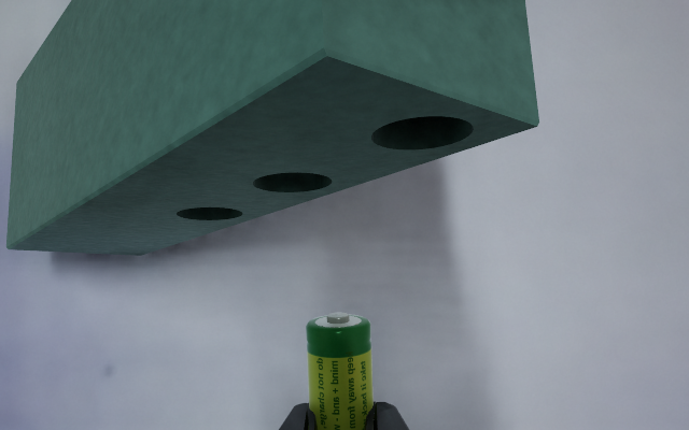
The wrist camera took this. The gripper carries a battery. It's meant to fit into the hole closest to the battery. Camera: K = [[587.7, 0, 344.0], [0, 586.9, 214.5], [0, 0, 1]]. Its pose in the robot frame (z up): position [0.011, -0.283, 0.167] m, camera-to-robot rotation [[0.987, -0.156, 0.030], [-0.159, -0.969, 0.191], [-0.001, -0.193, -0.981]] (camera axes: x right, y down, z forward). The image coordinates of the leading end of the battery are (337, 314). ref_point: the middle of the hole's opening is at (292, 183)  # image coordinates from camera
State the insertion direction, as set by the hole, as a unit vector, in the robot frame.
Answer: [0.11, 0.99, 0.00]
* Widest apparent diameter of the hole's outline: 79 px
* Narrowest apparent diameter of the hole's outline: 20 px
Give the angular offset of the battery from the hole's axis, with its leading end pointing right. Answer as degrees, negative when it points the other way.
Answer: 0
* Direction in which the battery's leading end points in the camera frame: [-0.03, -1.00, -0.07]
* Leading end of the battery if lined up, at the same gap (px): (296, 316)
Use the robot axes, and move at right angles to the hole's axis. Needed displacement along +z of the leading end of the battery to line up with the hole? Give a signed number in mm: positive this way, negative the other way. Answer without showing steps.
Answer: -0.1
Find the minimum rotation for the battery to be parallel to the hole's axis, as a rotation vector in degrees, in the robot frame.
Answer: [-15, 2, 1]
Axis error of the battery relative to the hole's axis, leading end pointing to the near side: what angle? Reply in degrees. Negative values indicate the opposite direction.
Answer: 15
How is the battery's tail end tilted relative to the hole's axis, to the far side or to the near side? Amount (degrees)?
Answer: Far side, 15 deg
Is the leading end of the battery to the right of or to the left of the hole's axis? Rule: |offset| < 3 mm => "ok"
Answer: Right
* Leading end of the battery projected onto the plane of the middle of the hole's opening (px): (331, 181)
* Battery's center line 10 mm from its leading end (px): (340, 376)
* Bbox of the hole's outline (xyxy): [252, 172, 331, 192]
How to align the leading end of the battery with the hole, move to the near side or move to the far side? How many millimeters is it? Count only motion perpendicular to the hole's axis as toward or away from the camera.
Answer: Far side, 0.4 mm
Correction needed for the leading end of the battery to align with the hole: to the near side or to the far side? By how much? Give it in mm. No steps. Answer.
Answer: Far side, 0.4 mm
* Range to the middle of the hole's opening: 9.8 cm
